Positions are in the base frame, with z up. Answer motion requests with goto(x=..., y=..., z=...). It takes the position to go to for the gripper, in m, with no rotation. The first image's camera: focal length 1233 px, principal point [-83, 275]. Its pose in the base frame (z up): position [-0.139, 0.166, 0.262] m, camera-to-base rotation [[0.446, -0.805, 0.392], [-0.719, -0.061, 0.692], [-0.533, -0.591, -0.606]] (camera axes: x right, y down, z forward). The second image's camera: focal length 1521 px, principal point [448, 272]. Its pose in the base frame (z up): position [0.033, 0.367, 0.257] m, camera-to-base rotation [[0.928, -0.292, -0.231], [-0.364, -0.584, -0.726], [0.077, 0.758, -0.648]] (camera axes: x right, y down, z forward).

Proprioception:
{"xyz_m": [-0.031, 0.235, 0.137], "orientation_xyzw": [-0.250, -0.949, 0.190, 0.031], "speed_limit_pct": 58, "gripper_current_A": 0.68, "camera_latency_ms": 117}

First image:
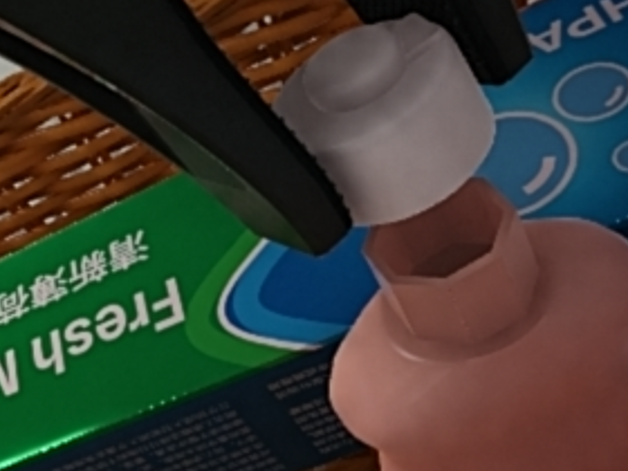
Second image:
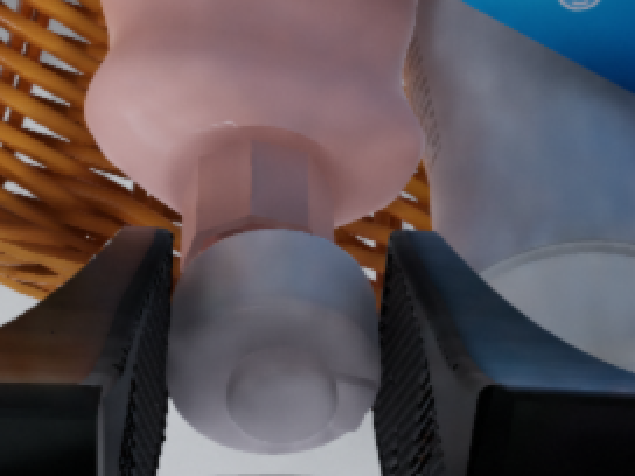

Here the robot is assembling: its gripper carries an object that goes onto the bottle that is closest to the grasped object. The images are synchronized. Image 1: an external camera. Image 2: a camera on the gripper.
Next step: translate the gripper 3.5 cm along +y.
goto(x=-0.031, y=0.270, z=0.137)
